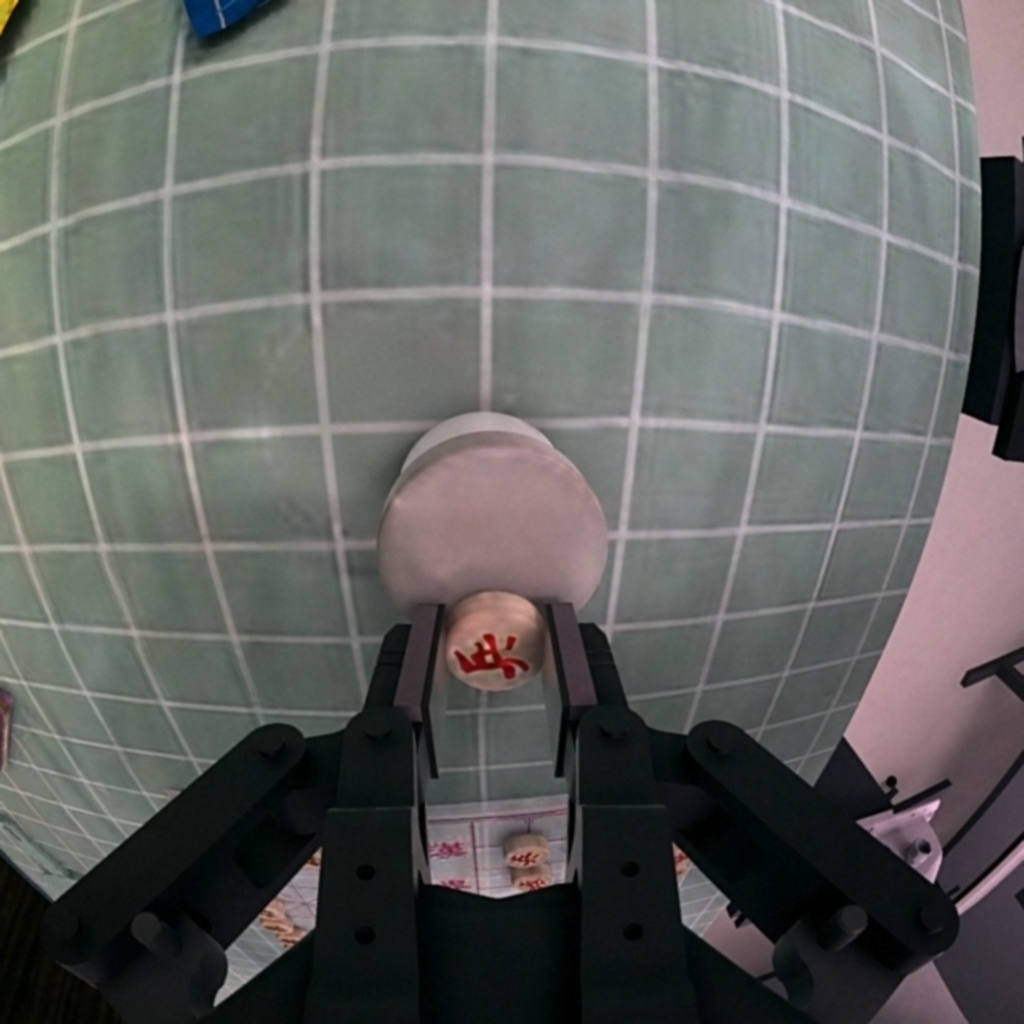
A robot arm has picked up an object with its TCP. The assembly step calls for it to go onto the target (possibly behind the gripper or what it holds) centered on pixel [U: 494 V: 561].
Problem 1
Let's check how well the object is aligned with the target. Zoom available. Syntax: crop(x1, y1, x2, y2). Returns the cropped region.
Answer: crop(180, 310, 730, 860)
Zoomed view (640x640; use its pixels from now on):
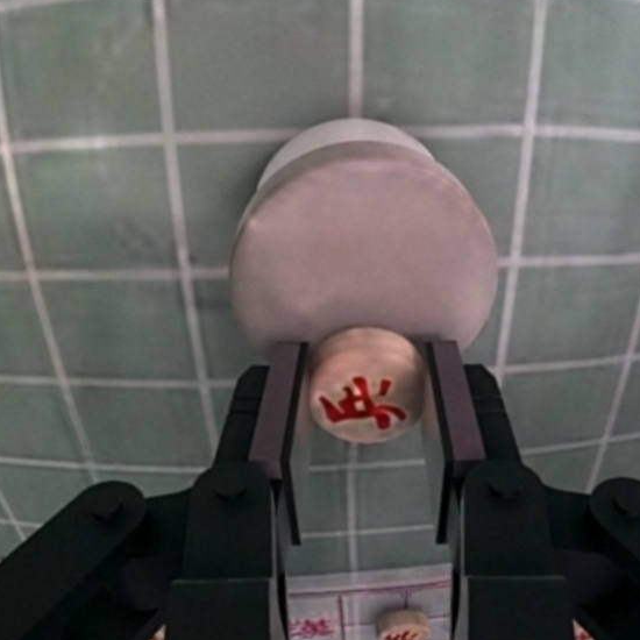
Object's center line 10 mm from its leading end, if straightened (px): [371, 402]
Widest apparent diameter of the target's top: 270 px
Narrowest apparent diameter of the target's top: 233 px
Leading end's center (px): [366, 372]
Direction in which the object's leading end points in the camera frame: [-0.03, -0.42, 0.91]
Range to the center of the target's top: 12.3 cm
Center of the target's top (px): [366, 292]
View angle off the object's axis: 38°
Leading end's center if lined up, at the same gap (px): [367, 296]
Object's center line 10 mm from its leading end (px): [367, 402]
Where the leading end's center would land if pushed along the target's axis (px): [366, 367]
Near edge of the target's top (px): [346, 162]
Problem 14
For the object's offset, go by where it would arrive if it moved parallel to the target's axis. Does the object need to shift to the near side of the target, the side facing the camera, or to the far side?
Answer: near
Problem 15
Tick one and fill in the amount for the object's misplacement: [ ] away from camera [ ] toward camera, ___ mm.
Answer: Away from camera, 18.8 mm
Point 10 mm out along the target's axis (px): [371, 318]
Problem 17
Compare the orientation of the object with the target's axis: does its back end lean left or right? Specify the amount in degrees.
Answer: 5° left
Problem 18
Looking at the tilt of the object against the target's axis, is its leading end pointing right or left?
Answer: Right
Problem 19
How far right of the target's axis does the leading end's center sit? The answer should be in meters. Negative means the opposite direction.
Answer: -0.0026
